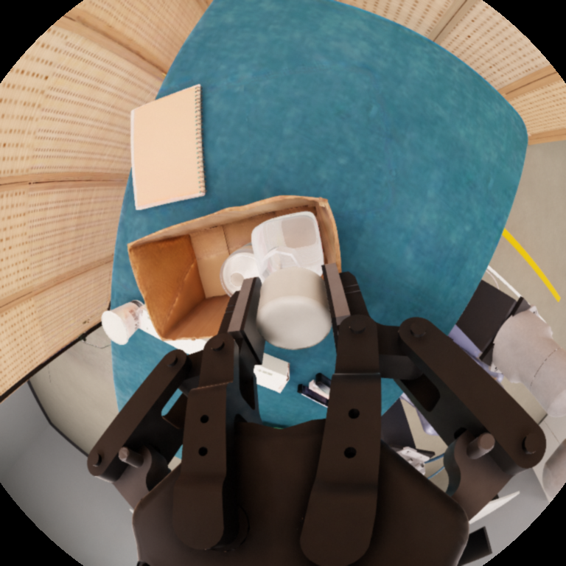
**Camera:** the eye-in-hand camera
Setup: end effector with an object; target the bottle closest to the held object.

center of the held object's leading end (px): [294, 295]
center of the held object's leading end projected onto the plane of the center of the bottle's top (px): [298, 273]

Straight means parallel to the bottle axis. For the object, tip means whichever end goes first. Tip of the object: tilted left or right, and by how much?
Left by 10°
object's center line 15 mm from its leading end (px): [293, 317]
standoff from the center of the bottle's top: 35.2 mm
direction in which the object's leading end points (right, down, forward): [0.04, -0.60, 0.80]

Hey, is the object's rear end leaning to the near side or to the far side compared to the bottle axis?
far side

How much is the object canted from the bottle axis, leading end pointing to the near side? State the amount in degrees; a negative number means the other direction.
+16

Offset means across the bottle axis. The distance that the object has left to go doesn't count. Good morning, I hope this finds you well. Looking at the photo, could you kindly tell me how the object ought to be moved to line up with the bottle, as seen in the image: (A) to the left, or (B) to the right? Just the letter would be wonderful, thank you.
A

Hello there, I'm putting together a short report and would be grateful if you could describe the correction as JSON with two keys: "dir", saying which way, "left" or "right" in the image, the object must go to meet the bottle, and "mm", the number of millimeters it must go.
{"dir": "left", "mm": 11.4}
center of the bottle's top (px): [280, 271]
